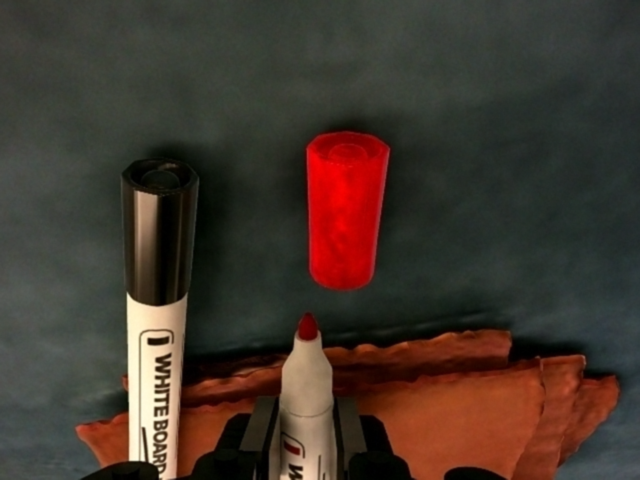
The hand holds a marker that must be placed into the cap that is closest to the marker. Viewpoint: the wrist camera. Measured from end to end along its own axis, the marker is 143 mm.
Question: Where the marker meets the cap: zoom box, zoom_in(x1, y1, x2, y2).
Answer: zoom_in(150, 230, 380, 460)
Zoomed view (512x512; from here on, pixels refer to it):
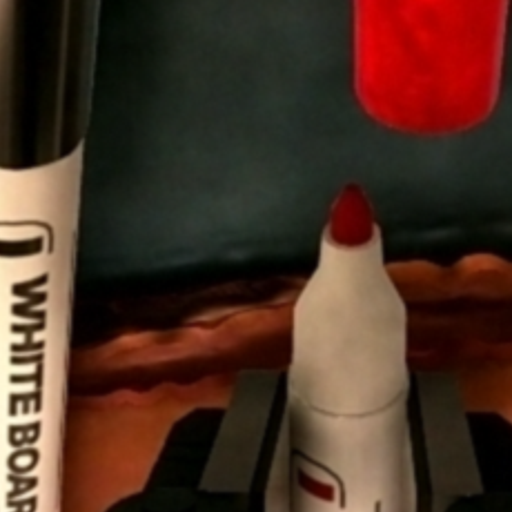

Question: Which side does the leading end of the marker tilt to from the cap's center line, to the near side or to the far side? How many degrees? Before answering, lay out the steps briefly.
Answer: Leading end at (352, 187)
30 mm back along its center line: (348, 399)
If it were straight, that would be at (350, 377)
The difference has a component of 23.6 px to the near side
At about 6.68 px/mm, that's 23.6 / 6.68 = 3.5 mm
Its rear end leans asin(3.5 / 30) = 7° that way, so its leading end points to the far side
Answer: Far side, 7 deg

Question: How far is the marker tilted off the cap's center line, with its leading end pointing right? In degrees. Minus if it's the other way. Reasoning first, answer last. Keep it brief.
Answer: Leading end at (352, 187)
30 mm back along its center line: (348, 399)
If it were straight, that would be at (350, 377)
The difference has a component of 0.8 px left
At about 8.35 px/mm, that's 0.8 / 8.35 = 0.1 mm
Its rear end leans asin(0.1 / 30) = 0° that way
Answer: 0

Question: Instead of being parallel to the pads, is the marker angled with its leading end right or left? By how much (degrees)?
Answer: 0 deg

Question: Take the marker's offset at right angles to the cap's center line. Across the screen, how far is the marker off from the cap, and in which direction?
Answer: 7.5 mm to the left

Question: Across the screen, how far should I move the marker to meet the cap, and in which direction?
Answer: 7.5 mm to the right

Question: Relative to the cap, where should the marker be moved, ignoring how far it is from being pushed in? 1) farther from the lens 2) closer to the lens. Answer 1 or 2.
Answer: 1

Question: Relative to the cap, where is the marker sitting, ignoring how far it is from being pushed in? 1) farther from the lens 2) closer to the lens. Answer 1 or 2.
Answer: 2

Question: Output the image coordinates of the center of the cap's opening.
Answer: (426, 91)

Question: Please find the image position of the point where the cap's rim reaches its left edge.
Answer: (364, 89)

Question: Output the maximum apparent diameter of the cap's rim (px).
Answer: 125 px

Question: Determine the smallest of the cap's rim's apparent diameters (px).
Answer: 74 px

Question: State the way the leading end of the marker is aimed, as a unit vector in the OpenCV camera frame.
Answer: [0.03, -0.90, -0.44]

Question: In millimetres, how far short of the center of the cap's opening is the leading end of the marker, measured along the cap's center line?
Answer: 11.0 mm

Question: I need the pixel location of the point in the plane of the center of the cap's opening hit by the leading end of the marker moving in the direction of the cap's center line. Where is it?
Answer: (353, 105)
